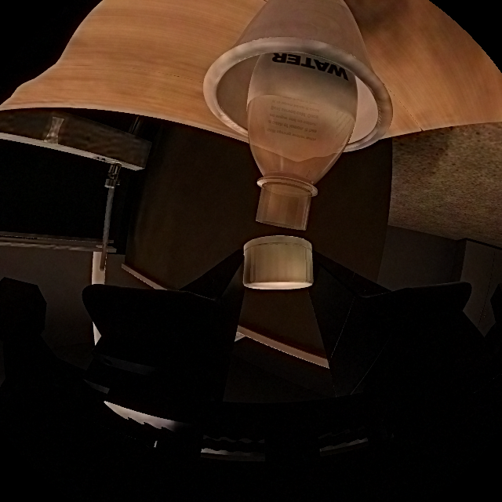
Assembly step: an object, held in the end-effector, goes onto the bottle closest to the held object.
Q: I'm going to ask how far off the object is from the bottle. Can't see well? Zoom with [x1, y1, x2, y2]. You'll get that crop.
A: [230, 190, 350, 310]
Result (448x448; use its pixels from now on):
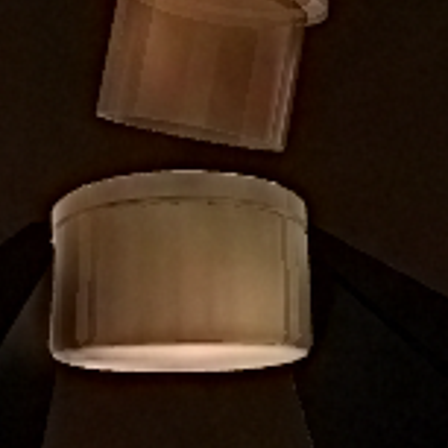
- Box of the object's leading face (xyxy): [52, 169, 305, 244]
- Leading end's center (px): (178, 212)
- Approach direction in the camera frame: [0.19, -0.98, -0.07]
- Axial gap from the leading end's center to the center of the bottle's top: 10.4 mm
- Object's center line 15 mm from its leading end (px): (180, 328)

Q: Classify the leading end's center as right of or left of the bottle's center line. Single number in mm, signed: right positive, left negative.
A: 0.5
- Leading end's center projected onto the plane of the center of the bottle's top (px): (194, 132)

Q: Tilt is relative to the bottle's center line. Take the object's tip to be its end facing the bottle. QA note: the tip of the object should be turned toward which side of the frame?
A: Right

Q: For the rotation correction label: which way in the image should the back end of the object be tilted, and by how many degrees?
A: Left, 12°
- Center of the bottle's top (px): (190, 132)

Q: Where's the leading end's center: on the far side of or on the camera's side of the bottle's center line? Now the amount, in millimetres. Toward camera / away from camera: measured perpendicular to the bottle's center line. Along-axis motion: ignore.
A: Hard to tell from this view: somewhere between 15.0 mm to the camera's side and 6.0 mm to the far side. I'd look again from closer, or from another side.
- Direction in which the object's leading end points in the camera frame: [0.02, -0.96, 0.27]
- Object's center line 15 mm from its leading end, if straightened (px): (156, 326)

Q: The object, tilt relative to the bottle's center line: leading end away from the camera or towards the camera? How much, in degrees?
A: Away, 19°

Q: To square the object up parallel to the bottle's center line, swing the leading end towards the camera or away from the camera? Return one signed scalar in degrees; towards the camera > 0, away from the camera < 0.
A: 19
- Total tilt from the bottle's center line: 22°
